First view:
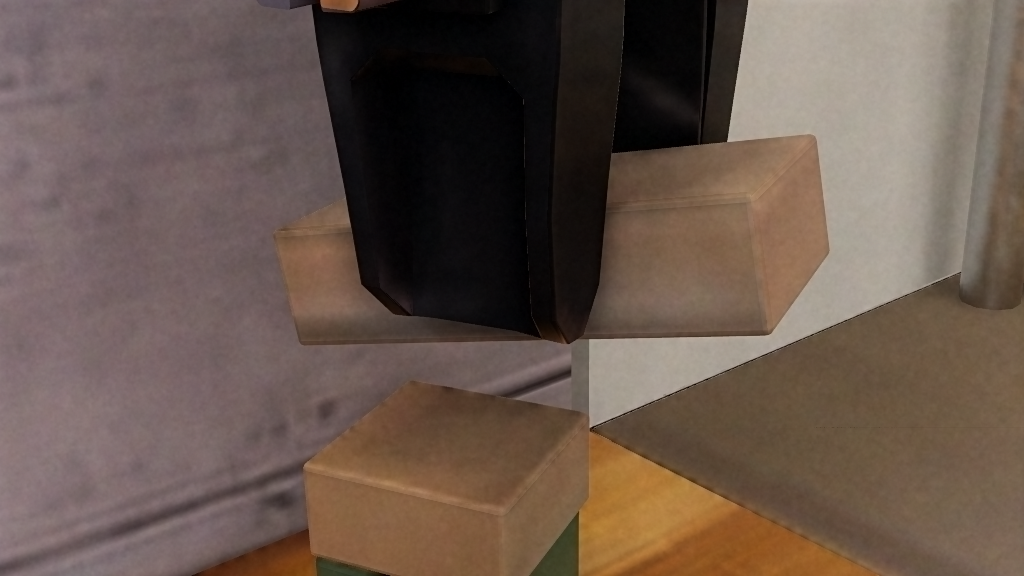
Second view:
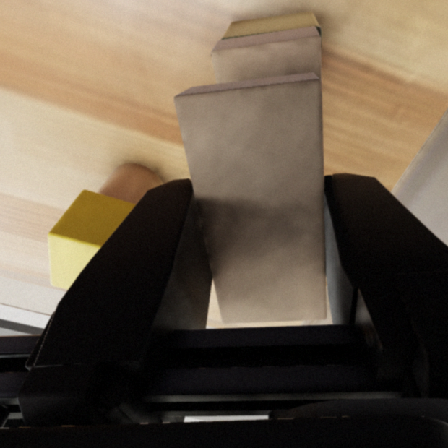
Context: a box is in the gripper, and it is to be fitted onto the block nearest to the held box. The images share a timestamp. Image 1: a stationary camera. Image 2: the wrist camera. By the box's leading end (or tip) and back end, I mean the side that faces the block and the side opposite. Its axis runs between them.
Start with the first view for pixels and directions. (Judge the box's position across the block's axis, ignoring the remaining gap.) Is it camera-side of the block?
Yes.
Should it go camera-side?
No.
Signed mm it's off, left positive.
-15 mm
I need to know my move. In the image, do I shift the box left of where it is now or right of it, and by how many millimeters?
Left of it, 15 mm
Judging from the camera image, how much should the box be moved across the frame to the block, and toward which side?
15 mm toward the left
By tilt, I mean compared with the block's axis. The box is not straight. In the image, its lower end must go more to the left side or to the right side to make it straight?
left
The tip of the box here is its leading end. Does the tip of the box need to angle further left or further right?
Further left
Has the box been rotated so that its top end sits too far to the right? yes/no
no
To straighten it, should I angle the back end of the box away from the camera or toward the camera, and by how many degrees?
Toward the camera, 5.3 degrees
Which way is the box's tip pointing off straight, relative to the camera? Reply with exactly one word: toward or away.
toward
